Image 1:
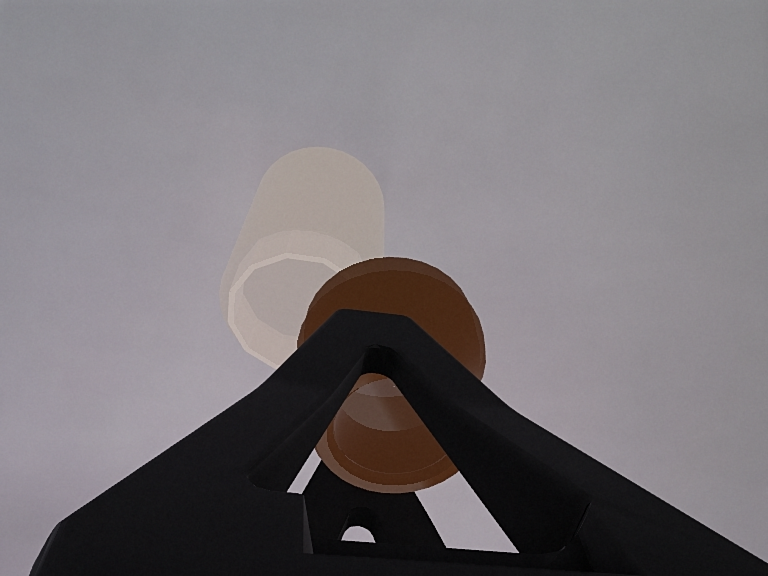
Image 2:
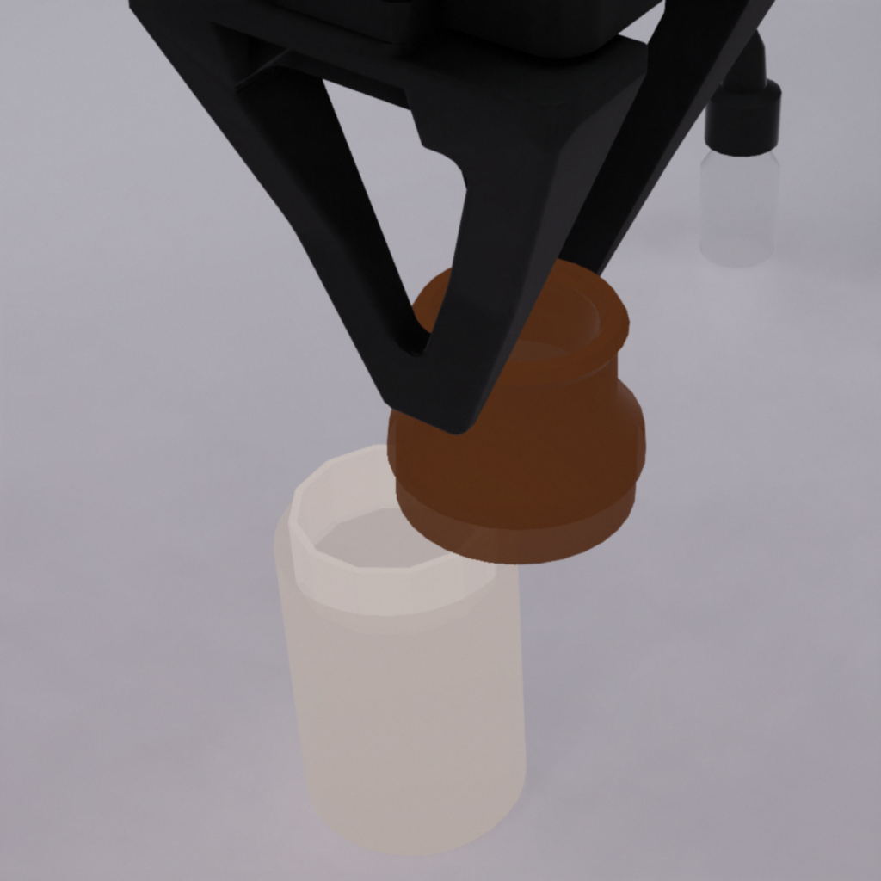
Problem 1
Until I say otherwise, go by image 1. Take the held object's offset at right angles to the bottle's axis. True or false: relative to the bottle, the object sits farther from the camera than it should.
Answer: False

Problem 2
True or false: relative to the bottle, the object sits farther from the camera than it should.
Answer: False

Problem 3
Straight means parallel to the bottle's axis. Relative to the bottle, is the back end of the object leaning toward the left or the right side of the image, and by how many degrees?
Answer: Toward the right side, 2.6 degrees

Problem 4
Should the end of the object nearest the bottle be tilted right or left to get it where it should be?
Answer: right

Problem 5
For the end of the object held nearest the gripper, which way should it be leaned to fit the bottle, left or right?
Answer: left

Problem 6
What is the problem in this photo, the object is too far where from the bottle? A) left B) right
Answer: B

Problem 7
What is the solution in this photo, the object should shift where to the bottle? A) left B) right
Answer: A
